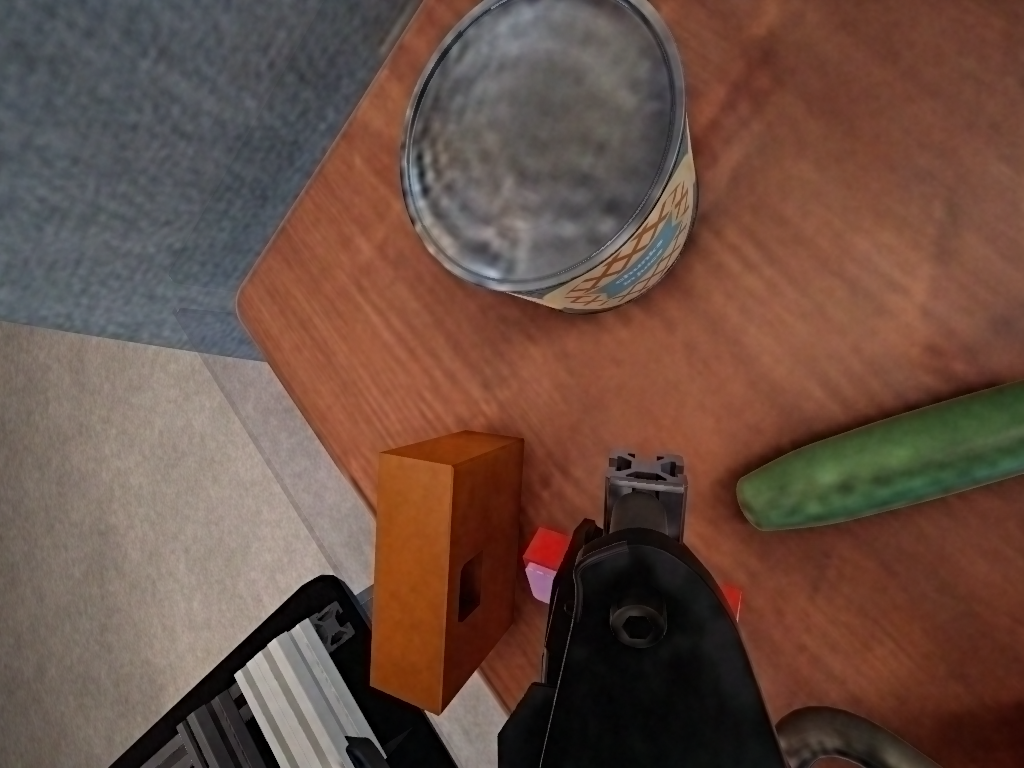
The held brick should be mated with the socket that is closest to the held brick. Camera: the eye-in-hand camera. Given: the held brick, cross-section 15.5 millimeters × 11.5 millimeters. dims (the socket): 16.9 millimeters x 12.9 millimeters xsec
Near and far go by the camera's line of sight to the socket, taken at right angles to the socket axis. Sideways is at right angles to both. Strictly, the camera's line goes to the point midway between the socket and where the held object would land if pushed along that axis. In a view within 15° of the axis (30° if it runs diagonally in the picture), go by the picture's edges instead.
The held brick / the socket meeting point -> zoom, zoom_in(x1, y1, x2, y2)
zoom_in(360, 350, 640, 630)
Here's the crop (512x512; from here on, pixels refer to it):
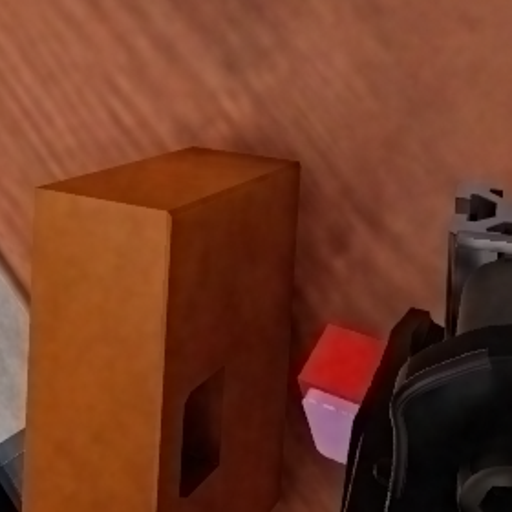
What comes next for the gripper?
Tilt the held brick's rear end 5 degrees toward the top of the picture and 5 degrees away from the viewer, pivoting on its leading end. Turn it 33 degrees clockwise, as seen from its rear end. Shift the held brick 10.1 mm toward the bottom of the picture and 8.0 mm away from the viewer. Then push it straight in.
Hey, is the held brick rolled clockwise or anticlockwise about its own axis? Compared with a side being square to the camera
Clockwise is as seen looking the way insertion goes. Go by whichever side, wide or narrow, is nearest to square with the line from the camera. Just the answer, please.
Clockwise
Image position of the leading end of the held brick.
[319, 389]
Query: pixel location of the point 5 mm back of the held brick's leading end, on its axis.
[351, 400]
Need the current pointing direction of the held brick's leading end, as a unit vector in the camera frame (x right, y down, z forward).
[-0.85, -0.12, 0.51]
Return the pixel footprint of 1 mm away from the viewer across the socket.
2.6
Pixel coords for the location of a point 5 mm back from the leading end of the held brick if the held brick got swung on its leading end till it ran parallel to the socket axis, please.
[353, 397]
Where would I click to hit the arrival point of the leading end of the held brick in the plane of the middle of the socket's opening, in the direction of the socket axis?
[200, 358]
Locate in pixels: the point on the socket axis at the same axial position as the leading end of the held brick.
[319, 467]
